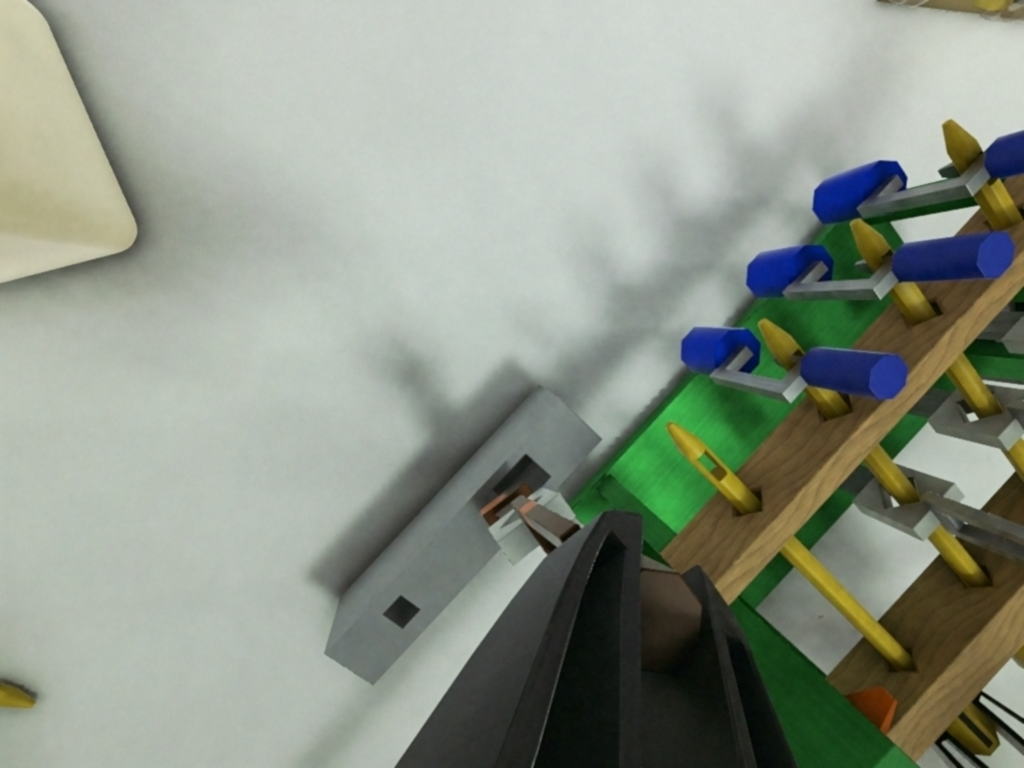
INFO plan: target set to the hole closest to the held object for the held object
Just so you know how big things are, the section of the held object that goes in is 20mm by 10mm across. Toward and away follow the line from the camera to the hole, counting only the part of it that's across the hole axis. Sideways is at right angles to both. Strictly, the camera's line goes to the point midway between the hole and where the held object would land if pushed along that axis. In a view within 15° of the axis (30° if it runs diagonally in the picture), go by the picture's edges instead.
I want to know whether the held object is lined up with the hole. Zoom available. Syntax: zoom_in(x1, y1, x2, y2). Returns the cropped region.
zoom_in(360, 390, 630, 660)
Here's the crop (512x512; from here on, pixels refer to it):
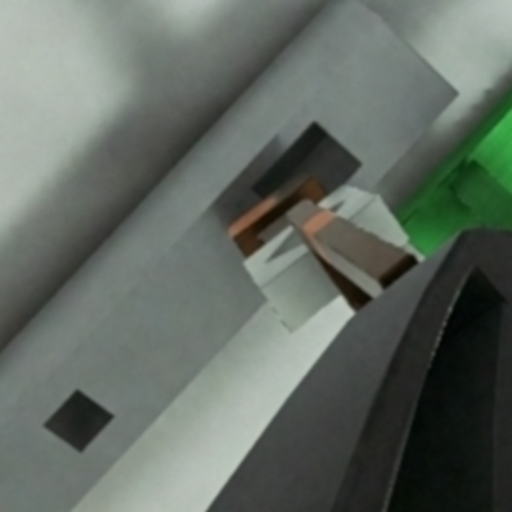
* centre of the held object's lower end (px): (277, 219)
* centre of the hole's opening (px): (299, 185)
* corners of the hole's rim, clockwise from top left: (314, 120), (363, 164), (284, 248), (233, 206)
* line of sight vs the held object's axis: 10°
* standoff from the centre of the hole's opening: 6.8 mm
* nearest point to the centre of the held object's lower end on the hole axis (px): (305, 197)
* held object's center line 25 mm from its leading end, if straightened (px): (301, 275)
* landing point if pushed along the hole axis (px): (272, 206)
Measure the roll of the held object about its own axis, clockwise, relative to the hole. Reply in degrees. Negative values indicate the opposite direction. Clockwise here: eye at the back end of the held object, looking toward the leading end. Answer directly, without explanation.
+13
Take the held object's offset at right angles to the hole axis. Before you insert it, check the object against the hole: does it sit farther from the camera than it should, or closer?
Farther
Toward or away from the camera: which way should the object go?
Toward the camera
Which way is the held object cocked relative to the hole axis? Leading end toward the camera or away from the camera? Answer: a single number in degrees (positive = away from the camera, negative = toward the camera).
+17
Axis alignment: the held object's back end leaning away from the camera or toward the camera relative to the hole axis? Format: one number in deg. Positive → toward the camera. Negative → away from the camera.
+17
